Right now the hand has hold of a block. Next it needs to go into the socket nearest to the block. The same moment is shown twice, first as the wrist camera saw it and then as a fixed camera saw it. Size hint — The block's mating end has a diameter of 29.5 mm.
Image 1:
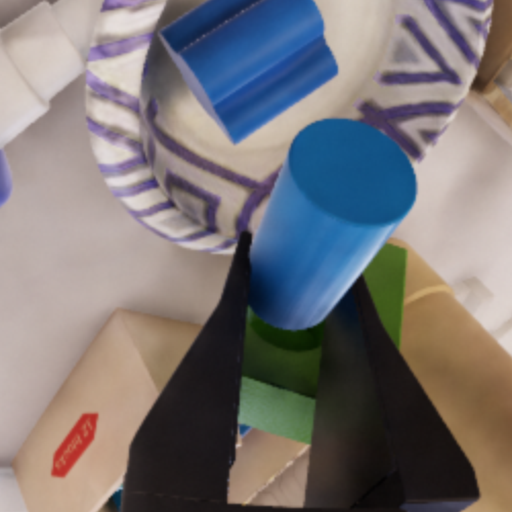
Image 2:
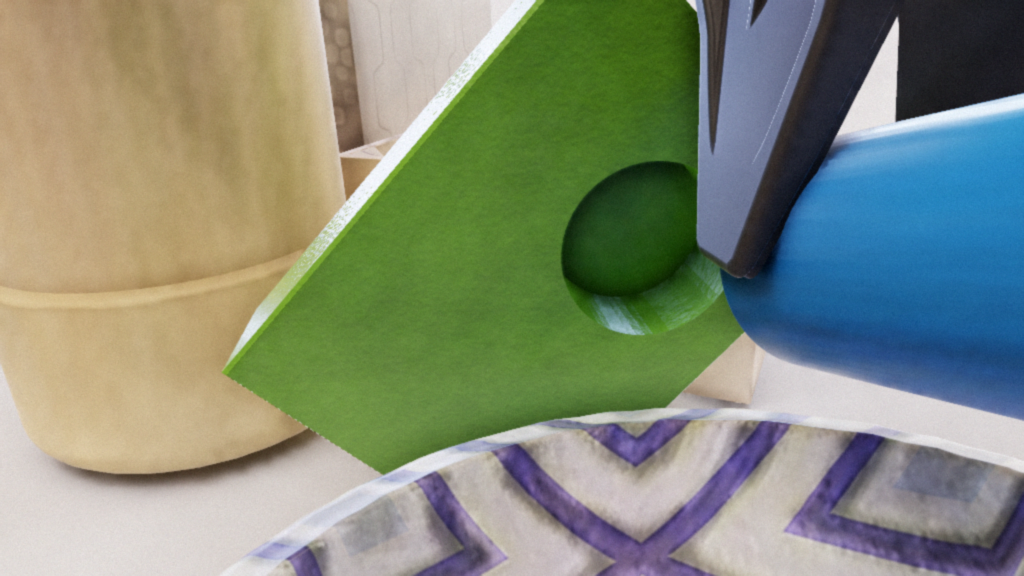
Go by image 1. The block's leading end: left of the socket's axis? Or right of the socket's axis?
Left
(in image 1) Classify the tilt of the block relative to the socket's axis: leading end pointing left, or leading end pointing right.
Left
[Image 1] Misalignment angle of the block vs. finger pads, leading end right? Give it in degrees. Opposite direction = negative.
2
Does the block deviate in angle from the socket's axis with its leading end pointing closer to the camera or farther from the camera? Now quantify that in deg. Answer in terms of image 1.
Farther, 19°
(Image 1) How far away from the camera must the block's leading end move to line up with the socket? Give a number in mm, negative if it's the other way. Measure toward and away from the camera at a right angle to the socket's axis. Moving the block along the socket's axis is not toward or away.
15.2
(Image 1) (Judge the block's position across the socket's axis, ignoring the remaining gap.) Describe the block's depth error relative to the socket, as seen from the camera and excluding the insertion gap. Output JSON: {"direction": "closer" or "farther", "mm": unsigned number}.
{"direction": "closer", "mm": 15.2}
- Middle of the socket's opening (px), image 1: (290, 317)
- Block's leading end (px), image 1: (288, 285)
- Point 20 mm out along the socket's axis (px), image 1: (304, 277)
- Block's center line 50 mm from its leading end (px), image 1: (342, 190)
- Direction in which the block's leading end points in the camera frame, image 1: [-0.30, 0.52, 0.80]
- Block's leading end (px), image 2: (817, 255)
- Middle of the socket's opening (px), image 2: (651, 252)
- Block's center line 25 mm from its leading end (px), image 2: (989, 258)
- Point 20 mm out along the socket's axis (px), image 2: (692, 296)
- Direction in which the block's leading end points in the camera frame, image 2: [-0.25, -0.06, 0.97]
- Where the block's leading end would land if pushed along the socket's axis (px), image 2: (730, 200)
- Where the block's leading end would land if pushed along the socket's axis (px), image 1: (269, 344)
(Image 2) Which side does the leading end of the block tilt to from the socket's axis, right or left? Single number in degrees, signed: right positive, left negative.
-8
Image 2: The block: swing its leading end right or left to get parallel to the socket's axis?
Right
